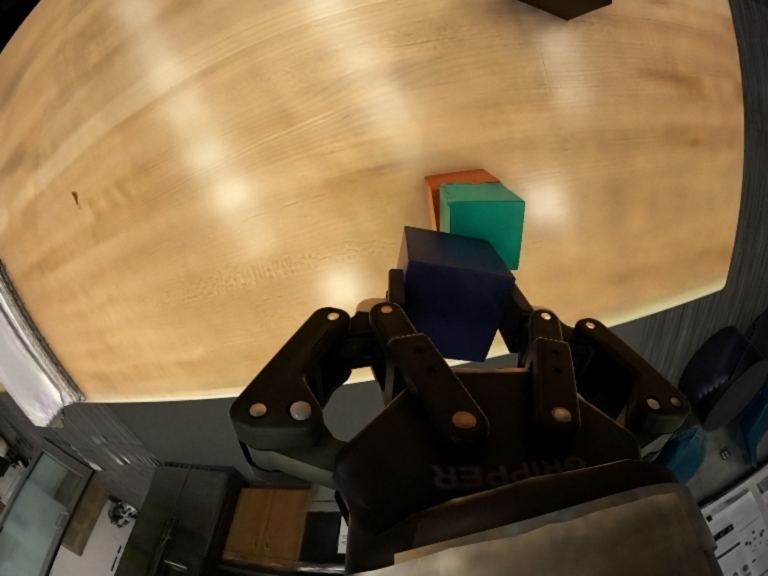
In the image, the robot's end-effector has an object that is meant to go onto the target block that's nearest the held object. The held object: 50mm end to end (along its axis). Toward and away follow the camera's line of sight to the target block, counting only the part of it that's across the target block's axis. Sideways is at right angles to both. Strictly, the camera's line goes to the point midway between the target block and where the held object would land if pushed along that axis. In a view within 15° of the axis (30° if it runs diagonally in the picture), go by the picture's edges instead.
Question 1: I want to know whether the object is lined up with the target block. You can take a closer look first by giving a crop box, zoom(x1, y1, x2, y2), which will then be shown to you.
zoom(280, 110, 570, 400)
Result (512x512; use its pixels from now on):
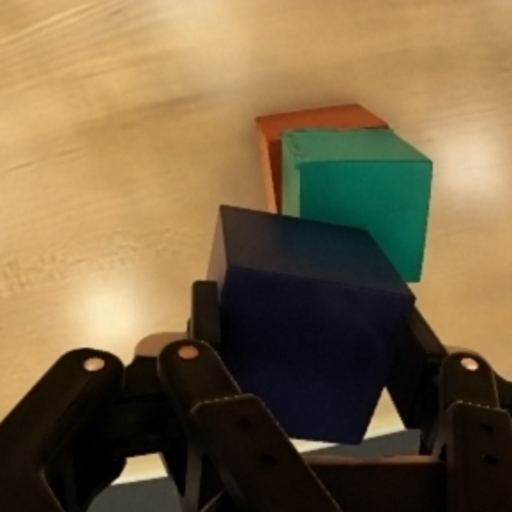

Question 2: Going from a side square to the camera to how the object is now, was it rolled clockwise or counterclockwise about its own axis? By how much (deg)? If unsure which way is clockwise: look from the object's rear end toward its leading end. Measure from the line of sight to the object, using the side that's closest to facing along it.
27° clockwise

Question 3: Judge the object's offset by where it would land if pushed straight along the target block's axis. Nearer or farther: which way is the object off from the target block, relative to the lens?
Farther

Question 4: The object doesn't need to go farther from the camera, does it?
No, it doesn't.

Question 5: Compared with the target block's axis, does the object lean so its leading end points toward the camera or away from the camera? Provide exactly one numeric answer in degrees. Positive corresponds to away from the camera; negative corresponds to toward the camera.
1

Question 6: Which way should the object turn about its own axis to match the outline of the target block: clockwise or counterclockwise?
counterclockwise

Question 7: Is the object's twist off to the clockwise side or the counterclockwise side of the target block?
clockwise

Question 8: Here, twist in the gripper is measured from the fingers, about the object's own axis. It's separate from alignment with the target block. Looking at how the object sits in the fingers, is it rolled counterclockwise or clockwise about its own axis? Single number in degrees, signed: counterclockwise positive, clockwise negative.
-6
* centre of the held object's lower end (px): (279, 285)
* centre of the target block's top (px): (363, 225)
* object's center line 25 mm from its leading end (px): (289, 321)
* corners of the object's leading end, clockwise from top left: (219, 203), (368, 229), (330, 357), (194, 337)
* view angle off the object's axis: 26°
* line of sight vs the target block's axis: 26°
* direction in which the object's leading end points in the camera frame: [0.02, -0.47, 0.88]
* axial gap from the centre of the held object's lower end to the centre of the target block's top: 1.9 mm
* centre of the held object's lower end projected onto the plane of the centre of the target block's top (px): (278, 282)
